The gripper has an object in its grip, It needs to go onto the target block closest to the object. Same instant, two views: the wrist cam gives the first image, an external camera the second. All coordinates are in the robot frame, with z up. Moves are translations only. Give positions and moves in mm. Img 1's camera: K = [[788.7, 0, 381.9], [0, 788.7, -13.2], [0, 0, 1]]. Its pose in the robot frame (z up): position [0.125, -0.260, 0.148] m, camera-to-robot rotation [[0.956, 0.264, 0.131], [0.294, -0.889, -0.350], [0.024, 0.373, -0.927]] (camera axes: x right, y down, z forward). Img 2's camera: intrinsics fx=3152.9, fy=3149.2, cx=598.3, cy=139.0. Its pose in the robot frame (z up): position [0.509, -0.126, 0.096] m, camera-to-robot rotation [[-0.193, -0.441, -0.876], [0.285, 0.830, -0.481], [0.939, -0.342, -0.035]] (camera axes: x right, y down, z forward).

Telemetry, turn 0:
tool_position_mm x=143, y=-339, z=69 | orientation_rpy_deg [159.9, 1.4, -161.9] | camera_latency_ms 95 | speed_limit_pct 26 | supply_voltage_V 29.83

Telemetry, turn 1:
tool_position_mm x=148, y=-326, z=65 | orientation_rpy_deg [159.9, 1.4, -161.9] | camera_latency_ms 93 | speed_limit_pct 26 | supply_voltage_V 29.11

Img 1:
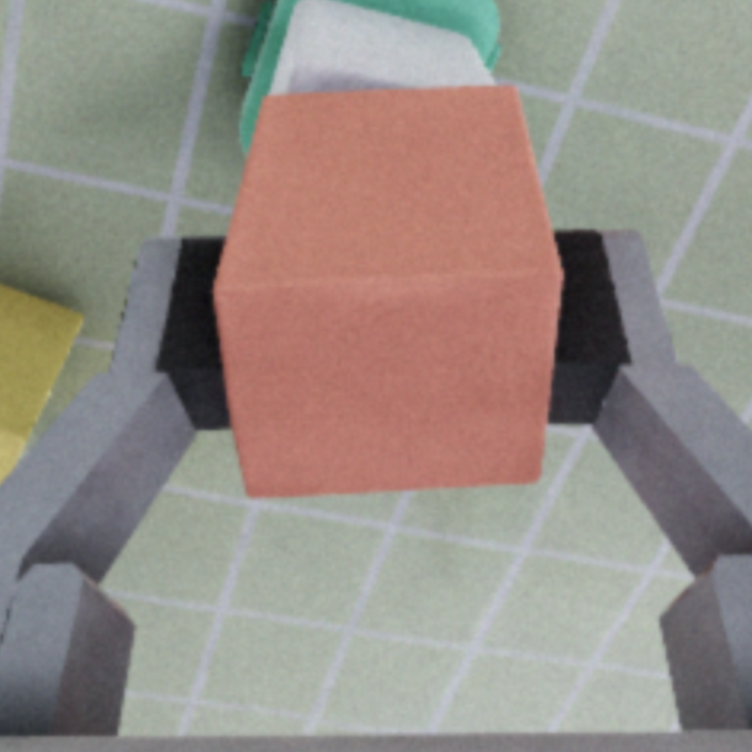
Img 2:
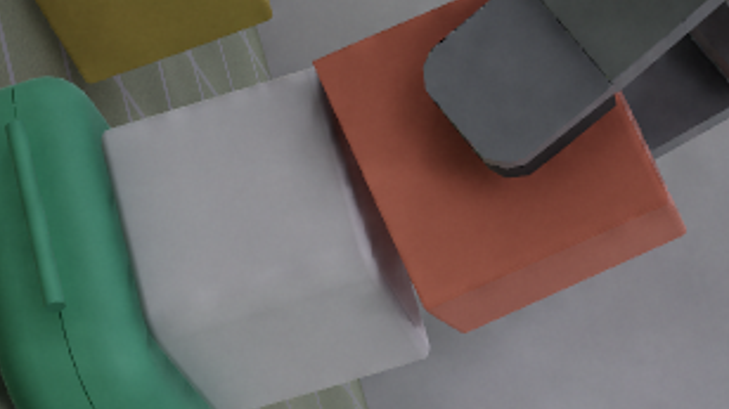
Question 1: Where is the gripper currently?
x=148, y=-326, z=65
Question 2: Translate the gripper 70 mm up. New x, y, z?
x=148, y=-326, z=135
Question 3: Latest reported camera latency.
93 ms
